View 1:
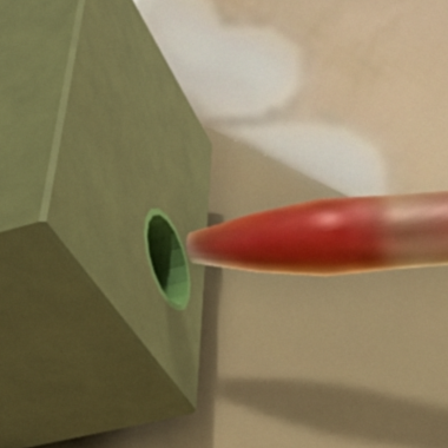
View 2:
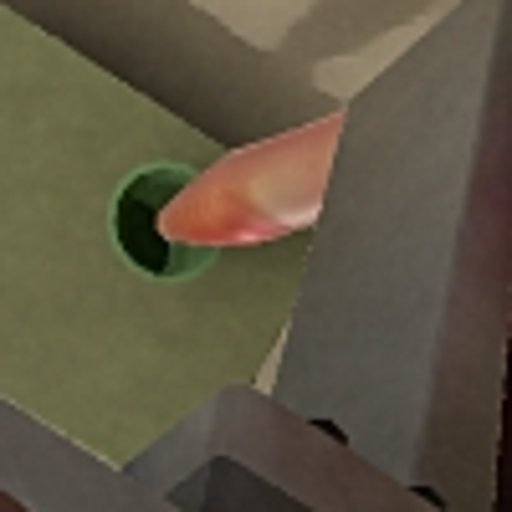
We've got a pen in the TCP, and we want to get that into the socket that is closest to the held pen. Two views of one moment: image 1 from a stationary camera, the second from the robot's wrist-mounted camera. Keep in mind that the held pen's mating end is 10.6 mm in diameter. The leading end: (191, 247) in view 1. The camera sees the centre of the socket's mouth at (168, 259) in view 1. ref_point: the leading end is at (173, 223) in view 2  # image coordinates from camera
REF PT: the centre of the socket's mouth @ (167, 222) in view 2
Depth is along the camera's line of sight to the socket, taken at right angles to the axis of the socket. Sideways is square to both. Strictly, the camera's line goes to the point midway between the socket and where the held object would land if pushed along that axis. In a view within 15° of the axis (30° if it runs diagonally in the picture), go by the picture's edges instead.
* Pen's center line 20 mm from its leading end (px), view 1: (326, 237)
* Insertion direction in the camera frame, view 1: [-0.95, 0.18, 0.25]
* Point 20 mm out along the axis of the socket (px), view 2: (220, 195)
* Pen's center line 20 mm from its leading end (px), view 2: (252, 194)
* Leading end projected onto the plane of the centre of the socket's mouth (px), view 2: (162, 229)
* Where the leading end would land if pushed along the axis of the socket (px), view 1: (165, 254)
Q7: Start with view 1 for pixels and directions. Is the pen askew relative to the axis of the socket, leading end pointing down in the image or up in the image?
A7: Up
